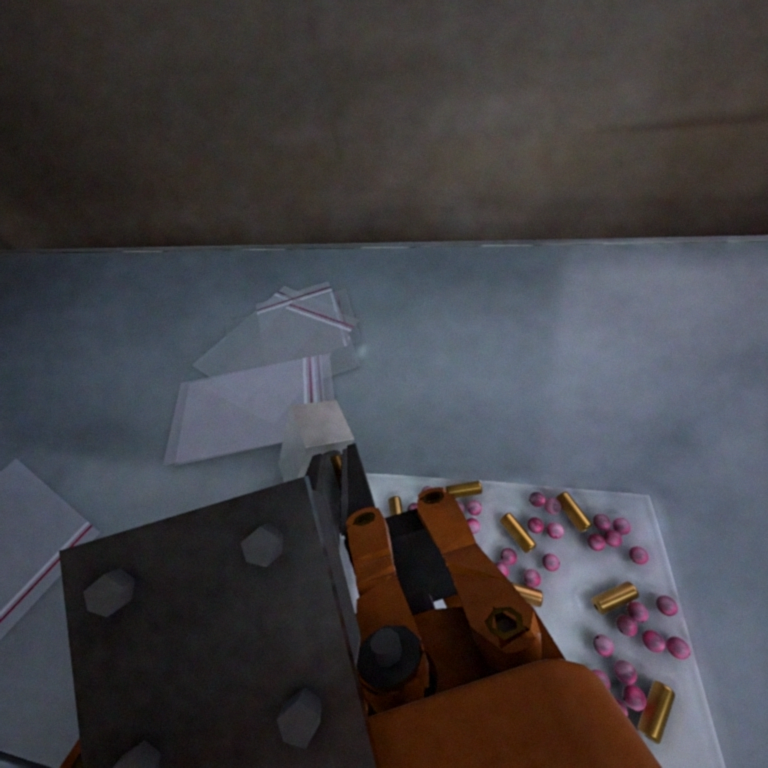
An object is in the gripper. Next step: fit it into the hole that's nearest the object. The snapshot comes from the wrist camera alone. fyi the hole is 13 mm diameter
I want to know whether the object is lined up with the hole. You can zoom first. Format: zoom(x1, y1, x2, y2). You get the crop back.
zoom(290, 400, 390, 500)
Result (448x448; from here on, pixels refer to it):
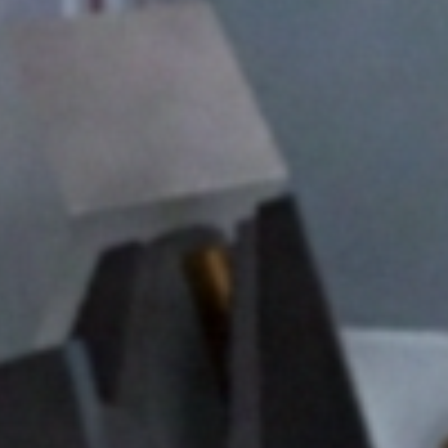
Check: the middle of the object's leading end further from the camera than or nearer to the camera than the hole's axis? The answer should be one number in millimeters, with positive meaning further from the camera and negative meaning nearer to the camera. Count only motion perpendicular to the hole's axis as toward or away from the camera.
-8
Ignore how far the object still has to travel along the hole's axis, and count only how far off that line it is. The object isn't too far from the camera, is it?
No, it isn't.
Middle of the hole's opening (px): (175, 260)
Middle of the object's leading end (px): (198, 262)
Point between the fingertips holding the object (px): (226, 326)
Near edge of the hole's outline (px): (164, 232)
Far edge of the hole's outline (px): (186, 286)
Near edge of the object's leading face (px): (192, 247)
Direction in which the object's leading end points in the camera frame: [-0.40, -0.71, 0.58]
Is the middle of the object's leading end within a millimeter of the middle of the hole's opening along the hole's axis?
No
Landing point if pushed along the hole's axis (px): (180, 218)
